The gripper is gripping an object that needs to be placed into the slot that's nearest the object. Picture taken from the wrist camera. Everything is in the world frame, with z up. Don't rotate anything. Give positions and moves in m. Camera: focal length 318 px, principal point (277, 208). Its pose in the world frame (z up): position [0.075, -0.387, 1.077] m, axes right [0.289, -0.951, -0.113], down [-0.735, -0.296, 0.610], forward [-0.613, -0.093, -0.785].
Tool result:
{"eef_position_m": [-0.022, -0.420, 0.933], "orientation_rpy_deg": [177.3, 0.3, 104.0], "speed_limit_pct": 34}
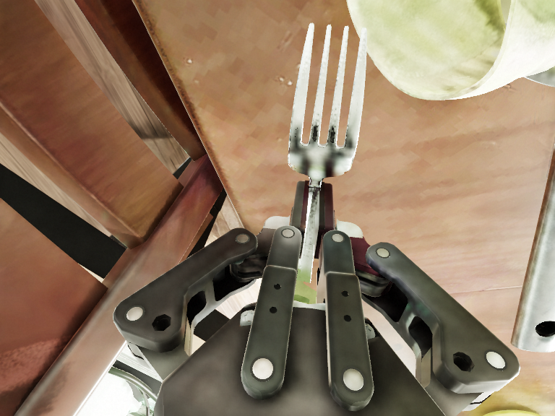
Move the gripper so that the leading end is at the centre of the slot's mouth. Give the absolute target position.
[-0.044, -0.425, 0.933]

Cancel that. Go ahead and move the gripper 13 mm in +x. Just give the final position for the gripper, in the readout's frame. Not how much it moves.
[-0.009, -0.420, 0.933]
